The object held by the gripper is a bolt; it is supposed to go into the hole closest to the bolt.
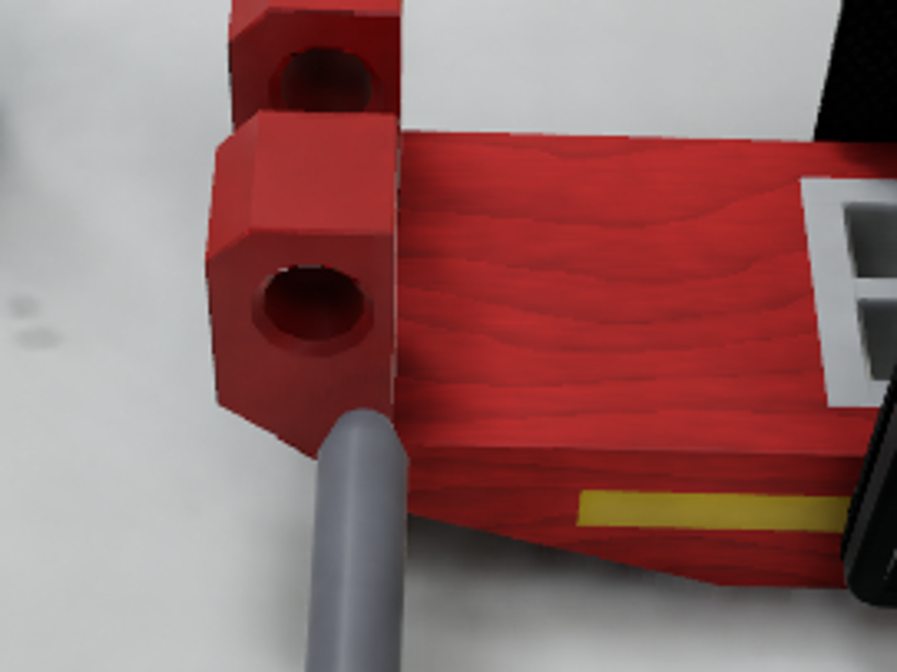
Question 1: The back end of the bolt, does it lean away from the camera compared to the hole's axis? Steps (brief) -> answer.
If it were straight, the bolt would be seen about 48° from end-on
It's seen about 49° from end-on
Its back end leans 49 - 48 = 1° away from the camera, so its leading end points toward the camera
Final answer: Yes
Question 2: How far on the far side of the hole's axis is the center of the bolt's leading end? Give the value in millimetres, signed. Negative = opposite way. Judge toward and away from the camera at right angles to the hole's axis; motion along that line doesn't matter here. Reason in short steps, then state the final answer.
Leading end at (364, 425), hole at (325, 91)
Gap along the axis ≈ 34.7 mm
Pushed straight in, it lands at (373, 157)
Its miss has a component of 62.3 px away from the camera
Scale that way ≈ 8.46 px/mm
Offset = 62.3 / 8.46 = 7.4 mm
Final answer: 7.4
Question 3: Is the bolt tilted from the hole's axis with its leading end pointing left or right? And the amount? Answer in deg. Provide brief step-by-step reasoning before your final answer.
Leading end at (364, 425)
20 mm back along its center line: (355, 610)
If it were straight, that would be at (357, 606)
The difference has a component of 1.9 px left
At about 12.08 px/mm, that's 1.9 / 12.08 = 0.2 mm
Its back end leans asin(0.2 / 20) = 1° that way, so its leading end points right
Final answer: Right, 1°
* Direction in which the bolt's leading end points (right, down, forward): [0.02, -0.86, 0.51]
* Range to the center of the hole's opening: 20.9 cm
